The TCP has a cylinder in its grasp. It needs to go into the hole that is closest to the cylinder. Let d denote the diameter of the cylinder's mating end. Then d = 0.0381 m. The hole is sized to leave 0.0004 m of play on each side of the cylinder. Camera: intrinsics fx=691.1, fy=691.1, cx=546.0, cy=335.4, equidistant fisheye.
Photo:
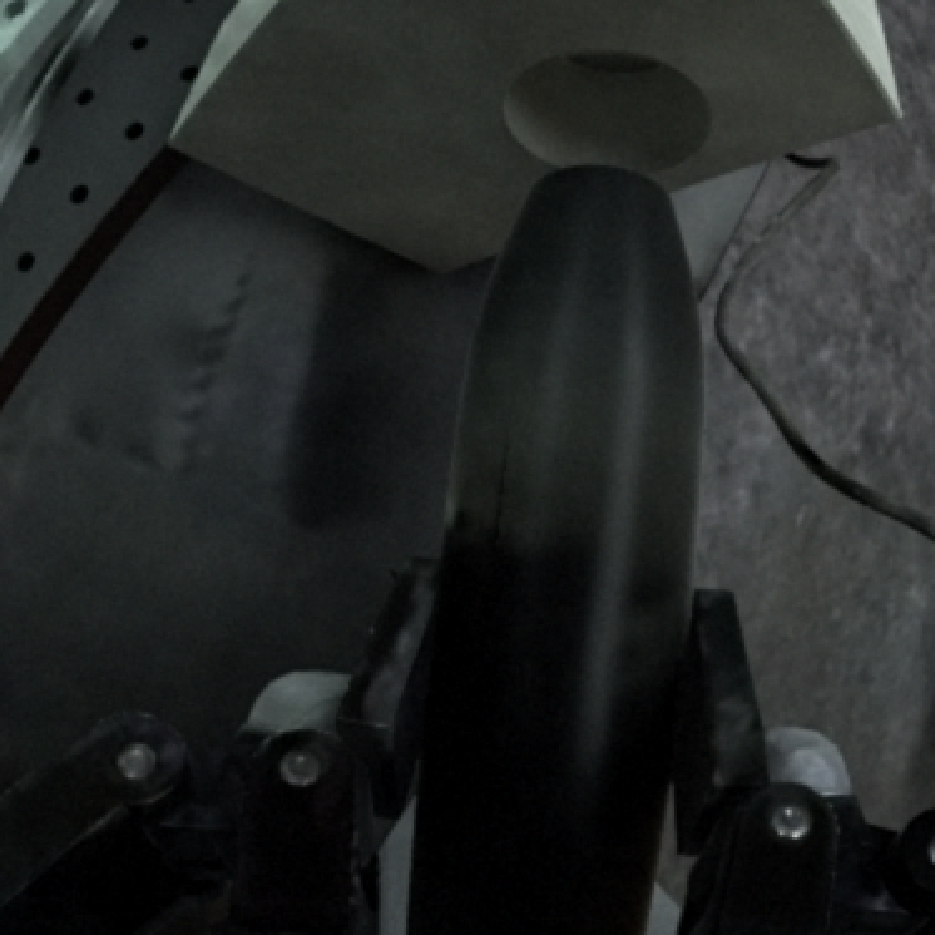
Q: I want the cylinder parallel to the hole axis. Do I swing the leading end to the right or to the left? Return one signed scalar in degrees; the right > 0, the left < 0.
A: 1
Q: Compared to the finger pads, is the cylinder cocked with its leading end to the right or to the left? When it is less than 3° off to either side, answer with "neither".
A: neither
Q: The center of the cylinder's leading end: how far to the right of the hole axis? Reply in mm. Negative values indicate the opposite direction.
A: -0.1
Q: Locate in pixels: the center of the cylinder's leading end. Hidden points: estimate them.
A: (600, 194)
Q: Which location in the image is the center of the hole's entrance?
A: (607, 120)
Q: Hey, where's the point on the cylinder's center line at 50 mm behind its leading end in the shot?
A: (575, 485)
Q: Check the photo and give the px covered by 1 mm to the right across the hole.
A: 5.4
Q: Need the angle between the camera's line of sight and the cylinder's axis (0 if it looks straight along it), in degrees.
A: 63°
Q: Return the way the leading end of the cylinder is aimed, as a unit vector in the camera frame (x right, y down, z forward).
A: [0.10, -0.96, 0.26]
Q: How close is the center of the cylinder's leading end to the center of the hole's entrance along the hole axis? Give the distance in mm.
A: 16.6 mm
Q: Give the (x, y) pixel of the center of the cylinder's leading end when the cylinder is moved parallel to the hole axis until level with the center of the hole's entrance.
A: (606, 120)
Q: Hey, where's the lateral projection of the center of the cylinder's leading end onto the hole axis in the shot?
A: (600, 194)
